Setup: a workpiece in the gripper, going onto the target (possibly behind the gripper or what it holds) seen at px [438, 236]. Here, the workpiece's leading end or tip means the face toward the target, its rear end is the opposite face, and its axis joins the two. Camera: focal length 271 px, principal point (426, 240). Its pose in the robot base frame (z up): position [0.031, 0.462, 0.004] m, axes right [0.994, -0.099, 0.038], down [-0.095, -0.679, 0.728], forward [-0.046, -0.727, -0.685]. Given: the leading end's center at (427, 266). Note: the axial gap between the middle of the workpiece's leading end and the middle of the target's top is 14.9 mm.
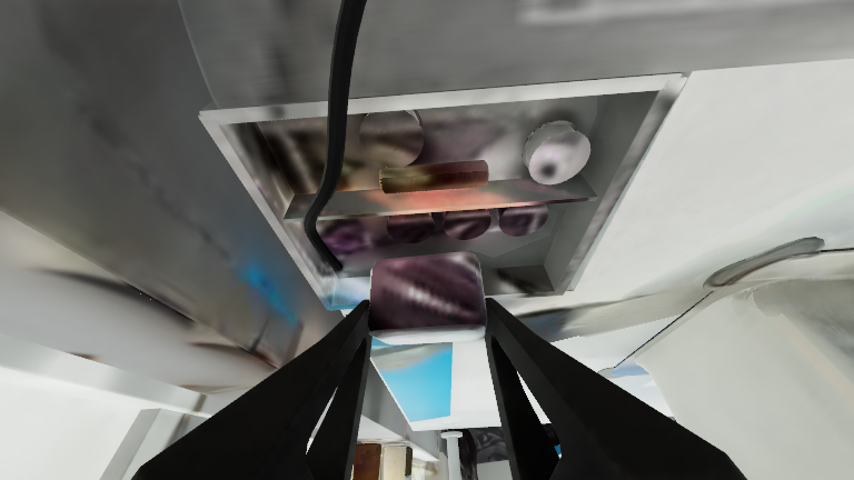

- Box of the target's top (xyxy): [295, 177, 579, 278]
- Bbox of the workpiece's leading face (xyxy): [374, 249, 476, 281]
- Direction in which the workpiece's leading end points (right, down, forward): [-0.02, -0.86, 0.51]
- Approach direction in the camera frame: [-0.04, -0.73, 0.68]
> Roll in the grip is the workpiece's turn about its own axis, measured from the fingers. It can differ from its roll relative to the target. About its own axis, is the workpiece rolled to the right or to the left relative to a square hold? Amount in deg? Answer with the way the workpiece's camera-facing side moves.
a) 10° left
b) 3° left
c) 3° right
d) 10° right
a
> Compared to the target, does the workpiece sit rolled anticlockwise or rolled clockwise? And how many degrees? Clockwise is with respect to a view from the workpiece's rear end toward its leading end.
7° anticlockwise
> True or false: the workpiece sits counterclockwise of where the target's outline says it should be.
True.
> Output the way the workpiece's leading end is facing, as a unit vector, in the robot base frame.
[0.03, 0.22, -0.98]
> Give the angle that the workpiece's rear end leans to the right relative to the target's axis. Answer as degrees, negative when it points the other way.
-1
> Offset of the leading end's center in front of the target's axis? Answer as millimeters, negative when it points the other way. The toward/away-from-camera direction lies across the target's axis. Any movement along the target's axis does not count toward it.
-4.3
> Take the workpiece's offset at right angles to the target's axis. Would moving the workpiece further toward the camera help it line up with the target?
Yes
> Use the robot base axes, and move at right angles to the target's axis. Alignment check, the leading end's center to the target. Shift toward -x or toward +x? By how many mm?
6.6 mm +x
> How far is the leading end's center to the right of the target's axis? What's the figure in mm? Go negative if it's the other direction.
-6.5
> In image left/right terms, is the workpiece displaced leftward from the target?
Yes
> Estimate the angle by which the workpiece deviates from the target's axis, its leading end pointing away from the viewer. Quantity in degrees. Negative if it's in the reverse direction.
-13
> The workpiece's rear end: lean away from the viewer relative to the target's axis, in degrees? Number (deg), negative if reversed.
+13
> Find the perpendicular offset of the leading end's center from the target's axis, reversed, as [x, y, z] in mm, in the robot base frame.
[6.6, 4.0, 0.0]
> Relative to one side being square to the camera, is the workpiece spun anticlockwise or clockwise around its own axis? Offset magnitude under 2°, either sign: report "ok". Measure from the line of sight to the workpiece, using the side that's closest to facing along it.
Anticlockwise
